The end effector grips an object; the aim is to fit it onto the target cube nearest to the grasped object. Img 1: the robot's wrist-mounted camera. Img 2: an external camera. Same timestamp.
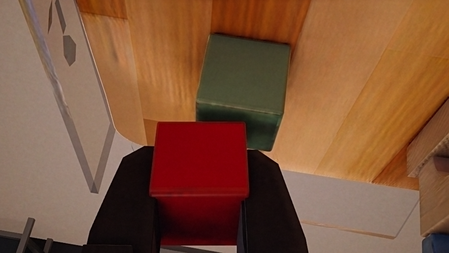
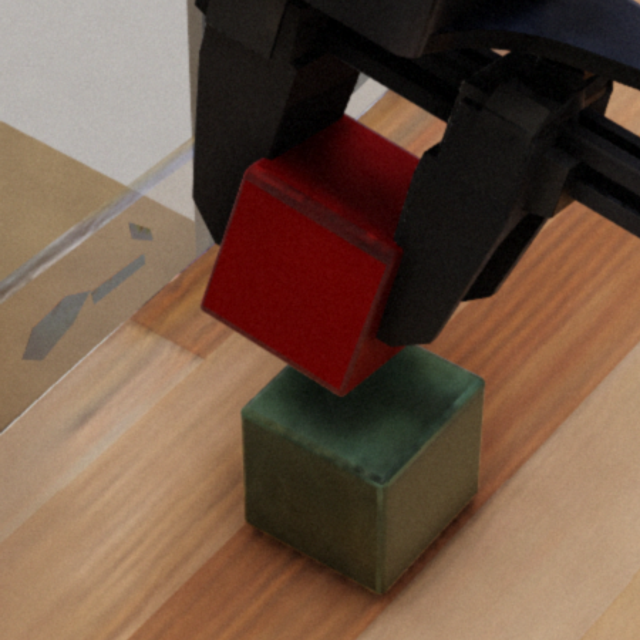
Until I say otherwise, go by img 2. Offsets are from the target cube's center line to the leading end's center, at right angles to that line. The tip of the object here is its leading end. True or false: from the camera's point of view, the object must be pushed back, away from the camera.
False
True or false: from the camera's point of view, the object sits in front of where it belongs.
False
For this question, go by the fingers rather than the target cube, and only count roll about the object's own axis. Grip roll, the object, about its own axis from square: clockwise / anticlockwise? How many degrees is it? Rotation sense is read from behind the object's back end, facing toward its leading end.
1.4° anticlockwise
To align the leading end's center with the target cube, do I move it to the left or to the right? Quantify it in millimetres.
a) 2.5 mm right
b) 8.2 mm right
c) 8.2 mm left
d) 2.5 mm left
b
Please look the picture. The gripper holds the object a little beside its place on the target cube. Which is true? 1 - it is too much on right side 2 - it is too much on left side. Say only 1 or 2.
2
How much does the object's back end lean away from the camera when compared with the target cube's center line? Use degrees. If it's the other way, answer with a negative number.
8.5
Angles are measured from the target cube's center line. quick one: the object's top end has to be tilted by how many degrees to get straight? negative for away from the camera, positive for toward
+8.5°
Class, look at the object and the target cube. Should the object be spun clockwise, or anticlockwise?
clockwise
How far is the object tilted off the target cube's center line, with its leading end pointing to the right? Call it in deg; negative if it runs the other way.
-16.0
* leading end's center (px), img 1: [201, 149]
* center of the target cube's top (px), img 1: [235, 129]
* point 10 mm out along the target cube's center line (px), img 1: [231, 154]
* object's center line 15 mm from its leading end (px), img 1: [201, 185]
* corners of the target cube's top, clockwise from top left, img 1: [194, 100], [284, 114], [271, 153], [194, 141]
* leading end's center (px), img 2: [314, 321]
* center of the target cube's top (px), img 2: [364, 392]
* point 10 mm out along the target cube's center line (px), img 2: [364, 350]
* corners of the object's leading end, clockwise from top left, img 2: [196, 312], [291, 245], [429, 329], [339, 401]
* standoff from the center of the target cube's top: 10.3 mm
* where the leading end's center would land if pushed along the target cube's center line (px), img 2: [314, 365]
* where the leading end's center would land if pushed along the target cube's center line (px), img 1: [206, 123]
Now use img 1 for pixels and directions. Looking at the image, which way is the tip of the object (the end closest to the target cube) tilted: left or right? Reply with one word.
left
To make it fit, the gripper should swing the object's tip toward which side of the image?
Right
